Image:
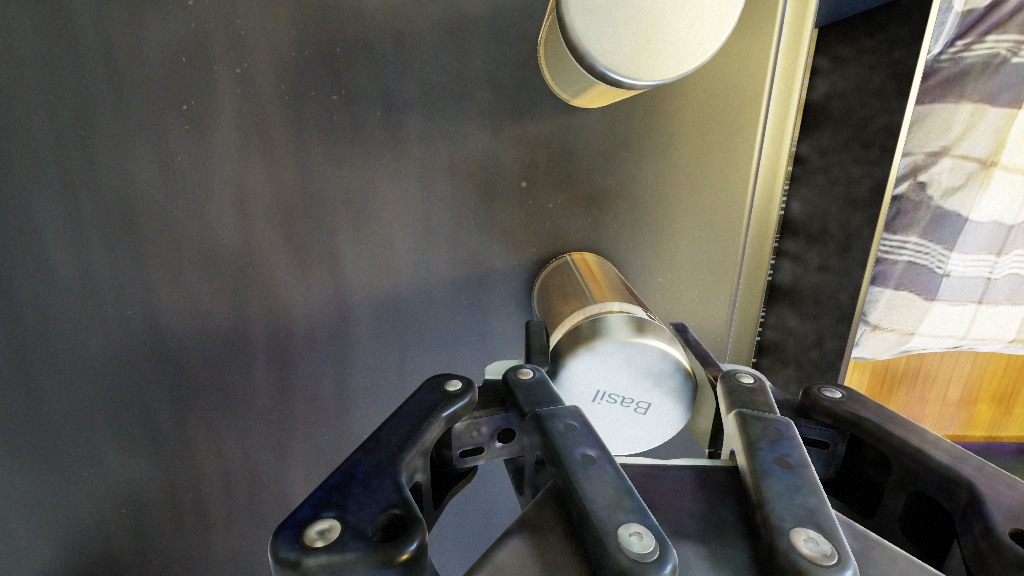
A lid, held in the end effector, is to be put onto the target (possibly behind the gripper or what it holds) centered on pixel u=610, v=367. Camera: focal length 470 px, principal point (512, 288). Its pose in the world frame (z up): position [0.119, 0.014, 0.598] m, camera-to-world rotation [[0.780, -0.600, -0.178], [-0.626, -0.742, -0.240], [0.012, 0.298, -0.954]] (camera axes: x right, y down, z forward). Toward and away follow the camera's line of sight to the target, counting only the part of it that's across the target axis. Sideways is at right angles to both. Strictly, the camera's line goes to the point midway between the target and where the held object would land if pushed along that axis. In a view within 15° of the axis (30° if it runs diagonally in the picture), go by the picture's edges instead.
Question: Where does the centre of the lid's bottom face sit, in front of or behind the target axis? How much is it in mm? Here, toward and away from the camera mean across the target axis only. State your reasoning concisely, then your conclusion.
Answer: Leading end at (613, 372), target at (610, 367)
Gap along the axis ≈ 4.2 mm
Pushed straight on, it lands at (611, 366)
Its miss has a component of 0.6 px toward the viewer
Scale that way ≈ 2.75 px/mm
Offset = 0.6 / 2.75 = 0.2 mm
Answer: 0.2 mm in front
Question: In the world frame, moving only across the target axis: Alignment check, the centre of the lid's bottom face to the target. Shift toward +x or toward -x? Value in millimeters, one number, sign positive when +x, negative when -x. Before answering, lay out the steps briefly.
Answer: Move to the right ≈ -0.3 mm, along [0.97, -0.23, 0.00]
Move away from the viewer ≈ 0.2 mm, along [-0.23, -0.97, 0.00]
x: -0.3 × 0.97 + 0.2 × -0.23 = -0.3 mm
Answer: -0.3
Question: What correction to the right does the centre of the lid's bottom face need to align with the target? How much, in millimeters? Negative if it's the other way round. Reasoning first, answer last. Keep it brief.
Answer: Leading end at (613, 372), target at (610, 367)
Gap along the axis ≈ 4.2 mm
Pushed straight on, it lands at (611, 366)
Its miss has a component of 1.1 px to the right
Scale that way ≈ 3.09 px/mm
Offset = 1.1 / 3.09 = 0.4 mm
Answer: -0.4
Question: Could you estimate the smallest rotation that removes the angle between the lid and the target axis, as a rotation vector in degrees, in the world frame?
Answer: [-6, 8, 0]
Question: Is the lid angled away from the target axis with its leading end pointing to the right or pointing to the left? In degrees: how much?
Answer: 6 deg right
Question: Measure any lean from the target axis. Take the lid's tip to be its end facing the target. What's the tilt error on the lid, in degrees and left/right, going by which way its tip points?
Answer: 6° right
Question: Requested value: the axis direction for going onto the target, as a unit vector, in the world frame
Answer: [0.00, 0.00, -1.00]
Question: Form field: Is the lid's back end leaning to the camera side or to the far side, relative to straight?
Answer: The back end leans 8° to the far side.
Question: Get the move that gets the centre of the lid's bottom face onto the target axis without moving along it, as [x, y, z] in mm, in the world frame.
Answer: [-0.4, -0.1, 0.0]
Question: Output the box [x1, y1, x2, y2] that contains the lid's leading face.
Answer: [544, 312, 685, 425]
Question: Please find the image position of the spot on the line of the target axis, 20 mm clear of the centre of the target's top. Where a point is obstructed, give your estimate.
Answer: (625, 400)
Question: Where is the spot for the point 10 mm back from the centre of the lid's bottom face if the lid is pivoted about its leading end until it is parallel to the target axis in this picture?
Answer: (621, 388)
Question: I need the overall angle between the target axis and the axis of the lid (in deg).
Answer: 10
